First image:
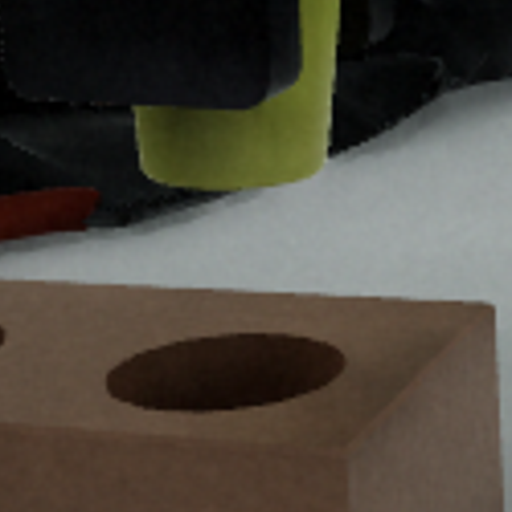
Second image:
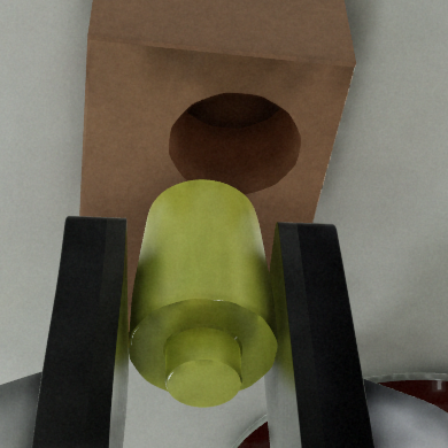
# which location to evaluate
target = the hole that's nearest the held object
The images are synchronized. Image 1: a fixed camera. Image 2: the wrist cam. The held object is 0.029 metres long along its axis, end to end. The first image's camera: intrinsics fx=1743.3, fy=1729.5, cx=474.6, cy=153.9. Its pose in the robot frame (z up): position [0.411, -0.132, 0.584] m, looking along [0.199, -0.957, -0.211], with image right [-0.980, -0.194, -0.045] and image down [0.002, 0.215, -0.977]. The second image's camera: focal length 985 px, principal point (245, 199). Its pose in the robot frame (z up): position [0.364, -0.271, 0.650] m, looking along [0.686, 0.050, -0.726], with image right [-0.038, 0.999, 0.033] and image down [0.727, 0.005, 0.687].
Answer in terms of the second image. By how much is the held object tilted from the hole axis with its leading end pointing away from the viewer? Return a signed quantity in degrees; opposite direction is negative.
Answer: 4
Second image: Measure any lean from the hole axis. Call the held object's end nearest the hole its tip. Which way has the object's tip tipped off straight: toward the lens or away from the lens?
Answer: Away from the lens, by 4°.
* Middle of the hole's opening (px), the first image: (226, 370)
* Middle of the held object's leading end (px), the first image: (233, 170)
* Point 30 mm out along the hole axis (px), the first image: (198, 21)
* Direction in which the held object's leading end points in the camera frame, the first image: [-0.01, 0.97, 0.23]
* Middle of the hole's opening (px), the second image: (234, 146)
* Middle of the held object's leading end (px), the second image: (202, 221)
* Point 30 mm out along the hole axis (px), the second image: (240, 296)
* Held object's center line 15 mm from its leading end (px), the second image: (202, 298)
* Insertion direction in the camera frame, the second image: [-0.03, -0.69, 0.73]
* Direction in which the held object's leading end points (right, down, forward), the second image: [-0.04, -0.64, 0.77]
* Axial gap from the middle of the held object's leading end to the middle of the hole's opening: 16.4 mm
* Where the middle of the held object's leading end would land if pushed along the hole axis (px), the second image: (202, 144)
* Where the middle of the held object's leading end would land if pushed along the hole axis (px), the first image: (247, 351)
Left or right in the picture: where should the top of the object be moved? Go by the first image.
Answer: Left
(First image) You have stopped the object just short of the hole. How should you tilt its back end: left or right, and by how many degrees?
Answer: Left, 3°
